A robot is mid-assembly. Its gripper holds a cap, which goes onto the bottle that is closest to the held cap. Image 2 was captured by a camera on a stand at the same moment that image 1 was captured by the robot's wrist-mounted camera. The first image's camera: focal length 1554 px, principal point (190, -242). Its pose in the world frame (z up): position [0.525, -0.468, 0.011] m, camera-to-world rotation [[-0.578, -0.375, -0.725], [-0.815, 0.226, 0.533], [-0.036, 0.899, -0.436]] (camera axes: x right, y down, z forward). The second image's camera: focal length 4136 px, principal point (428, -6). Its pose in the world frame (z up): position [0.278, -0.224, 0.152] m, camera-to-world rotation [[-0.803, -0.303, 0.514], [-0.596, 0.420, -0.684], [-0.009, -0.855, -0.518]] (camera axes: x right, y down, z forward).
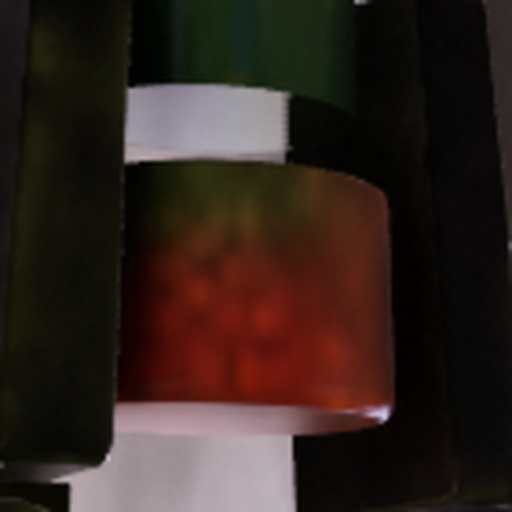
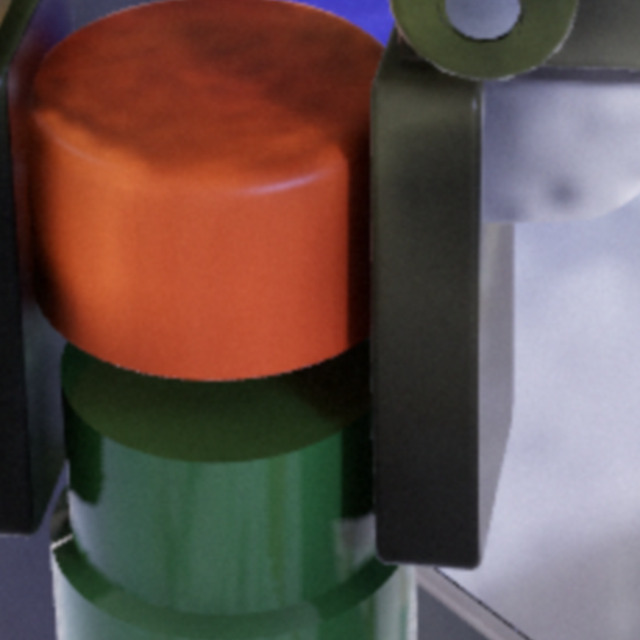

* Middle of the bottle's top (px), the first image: (209, 122)
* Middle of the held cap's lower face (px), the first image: (212, 198)
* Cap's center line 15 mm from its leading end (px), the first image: (209, 416)
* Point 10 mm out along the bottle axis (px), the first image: (204, 257)
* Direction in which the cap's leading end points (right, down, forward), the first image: [0.02, -0.88, 0.47]
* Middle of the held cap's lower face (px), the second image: (222, 275)
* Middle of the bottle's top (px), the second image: (225, 361)
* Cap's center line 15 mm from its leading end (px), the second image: (215, 85)
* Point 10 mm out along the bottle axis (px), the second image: (220, 240)
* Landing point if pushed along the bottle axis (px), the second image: (225, 346)
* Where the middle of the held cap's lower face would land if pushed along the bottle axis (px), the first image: (215, 118)

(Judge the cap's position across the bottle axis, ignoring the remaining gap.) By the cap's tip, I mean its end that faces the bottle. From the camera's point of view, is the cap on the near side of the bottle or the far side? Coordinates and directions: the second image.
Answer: The far side.

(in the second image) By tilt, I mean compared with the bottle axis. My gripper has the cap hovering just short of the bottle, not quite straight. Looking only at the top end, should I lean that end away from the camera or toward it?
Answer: Toward the camera.
